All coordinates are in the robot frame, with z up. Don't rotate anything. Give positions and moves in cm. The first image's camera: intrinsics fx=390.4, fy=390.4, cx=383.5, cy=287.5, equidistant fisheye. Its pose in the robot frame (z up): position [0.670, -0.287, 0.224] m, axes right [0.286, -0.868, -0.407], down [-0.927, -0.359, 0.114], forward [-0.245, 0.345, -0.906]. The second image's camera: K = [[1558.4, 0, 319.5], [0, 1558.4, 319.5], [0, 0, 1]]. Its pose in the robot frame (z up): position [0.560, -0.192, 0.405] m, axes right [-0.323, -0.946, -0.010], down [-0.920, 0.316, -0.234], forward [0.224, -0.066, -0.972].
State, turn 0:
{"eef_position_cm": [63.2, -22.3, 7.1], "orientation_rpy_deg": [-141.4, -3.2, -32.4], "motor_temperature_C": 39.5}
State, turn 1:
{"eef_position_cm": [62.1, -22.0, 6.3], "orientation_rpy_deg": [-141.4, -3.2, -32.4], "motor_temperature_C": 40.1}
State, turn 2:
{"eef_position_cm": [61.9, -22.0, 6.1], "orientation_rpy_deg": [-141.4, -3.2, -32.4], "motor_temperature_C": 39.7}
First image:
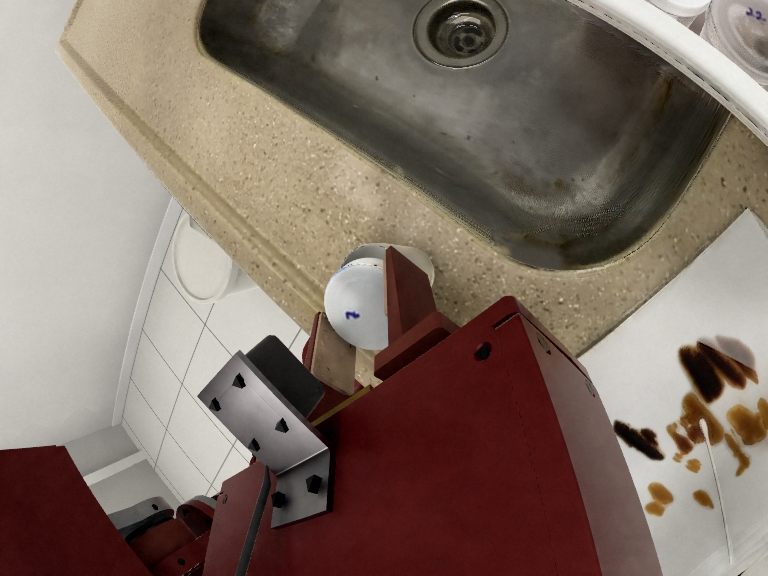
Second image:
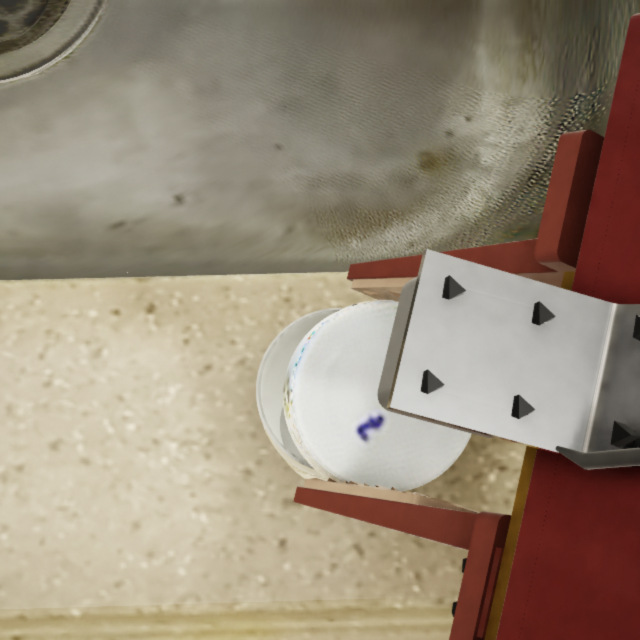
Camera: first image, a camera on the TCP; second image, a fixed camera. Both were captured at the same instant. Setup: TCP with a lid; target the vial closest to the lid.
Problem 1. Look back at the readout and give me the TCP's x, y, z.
[61.9, -22.0, 6.1]
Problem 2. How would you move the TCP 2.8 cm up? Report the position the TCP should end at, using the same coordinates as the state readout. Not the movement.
[61.9, -22.0, 8.9]
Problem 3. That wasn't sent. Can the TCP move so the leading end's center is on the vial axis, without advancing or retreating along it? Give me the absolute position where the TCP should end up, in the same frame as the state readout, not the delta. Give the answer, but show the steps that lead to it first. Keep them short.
Now at [61.9, -22.0, 6.1]
Move by [0.6, 0.6, 0.0]
x: 61.9 + 0.6 = 62.5
y: -22.0 + 0.6 = -21.4
z: 6.1 + 0.0 = 6.1
=> [62.5, -21.4, 6.1]
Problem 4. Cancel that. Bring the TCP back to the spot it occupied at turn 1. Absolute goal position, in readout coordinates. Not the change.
[62.1, -22.0, 6.3]
